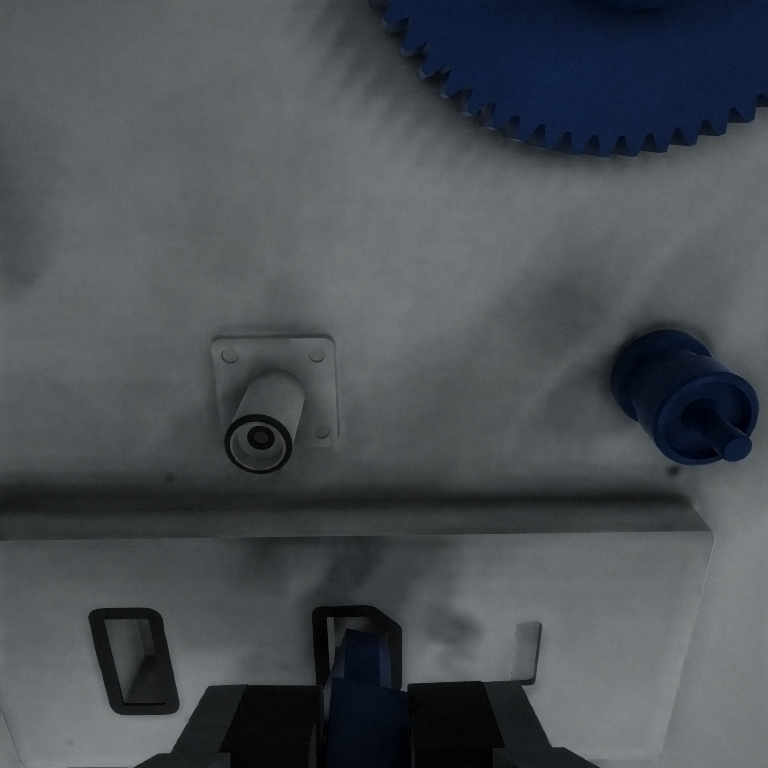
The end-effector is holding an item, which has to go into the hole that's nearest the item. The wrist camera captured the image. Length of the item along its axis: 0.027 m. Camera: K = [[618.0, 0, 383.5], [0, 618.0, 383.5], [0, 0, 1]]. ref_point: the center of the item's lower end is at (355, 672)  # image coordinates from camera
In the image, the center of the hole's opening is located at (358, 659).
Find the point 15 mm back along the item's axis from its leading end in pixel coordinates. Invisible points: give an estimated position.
(352, 761)
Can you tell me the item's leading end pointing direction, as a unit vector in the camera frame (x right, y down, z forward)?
[-0.01, -0.40, 0.91]
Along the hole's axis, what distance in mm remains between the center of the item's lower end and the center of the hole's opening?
2.2 mm
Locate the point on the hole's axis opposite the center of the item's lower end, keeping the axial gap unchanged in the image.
(357, 670)
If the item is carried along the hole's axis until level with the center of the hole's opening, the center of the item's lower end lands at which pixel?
(355, 661)
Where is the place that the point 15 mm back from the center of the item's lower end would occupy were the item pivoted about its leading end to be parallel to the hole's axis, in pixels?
(352, 761)
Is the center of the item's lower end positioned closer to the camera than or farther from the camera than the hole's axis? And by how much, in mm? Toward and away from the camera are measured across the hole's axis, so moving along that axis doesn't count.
farther, 0.4 mm
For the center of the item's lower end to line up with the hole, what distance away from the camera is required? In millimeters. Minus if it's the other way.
-0.4
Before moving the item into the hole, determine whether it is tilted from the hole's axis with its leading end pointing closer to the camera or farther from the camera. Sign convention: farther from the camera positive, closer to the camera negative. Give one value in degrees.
0
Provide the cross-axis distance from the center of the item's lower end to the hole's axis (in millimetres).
0.6 mm
